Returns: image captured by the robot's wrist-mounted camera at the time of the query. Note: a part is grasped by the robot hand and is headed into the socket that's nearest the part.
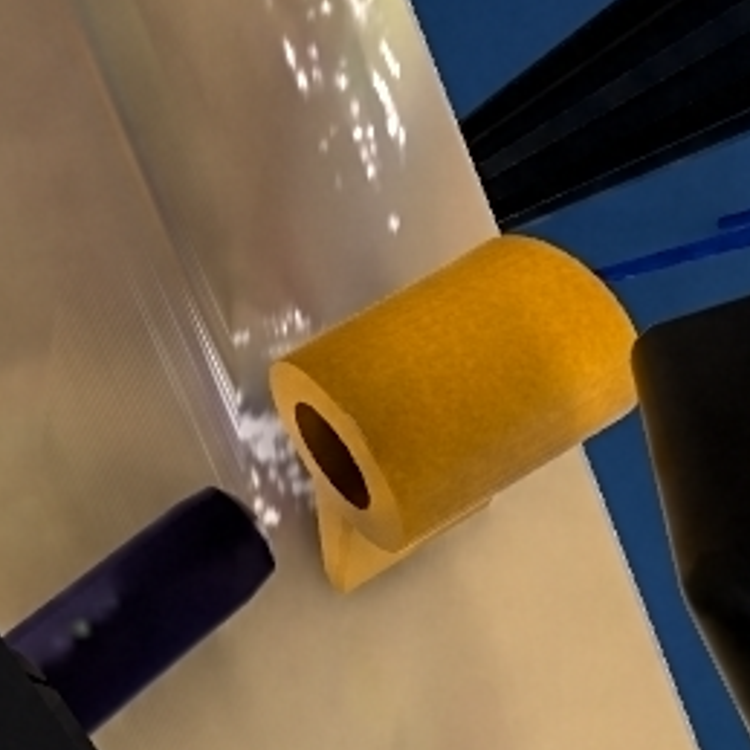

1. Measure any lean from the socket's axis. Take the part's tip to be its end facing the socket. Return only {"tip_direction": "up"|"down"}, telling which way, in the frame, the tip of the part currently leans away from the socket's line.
{"tip_direction": "up"}
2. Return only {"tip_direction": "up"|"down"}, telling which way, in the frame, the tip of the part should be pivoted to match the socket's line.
{"tip_direction": "down"}
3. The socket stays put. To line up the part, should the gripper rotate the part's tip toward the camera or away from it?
Rotate the tip 8° toward the camera.
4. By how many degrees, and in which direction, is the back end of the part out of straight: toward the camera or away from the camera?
8°, toward the camera
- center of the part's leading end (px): (249, 521)
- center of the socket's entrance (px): (330, 455)
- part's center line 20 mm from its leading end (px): (166, 585)
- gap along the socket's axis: 20.9 mm
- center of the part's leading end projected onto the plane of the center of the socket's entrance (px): (340, 467)
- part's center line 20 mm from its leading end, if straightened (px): (159, 574)
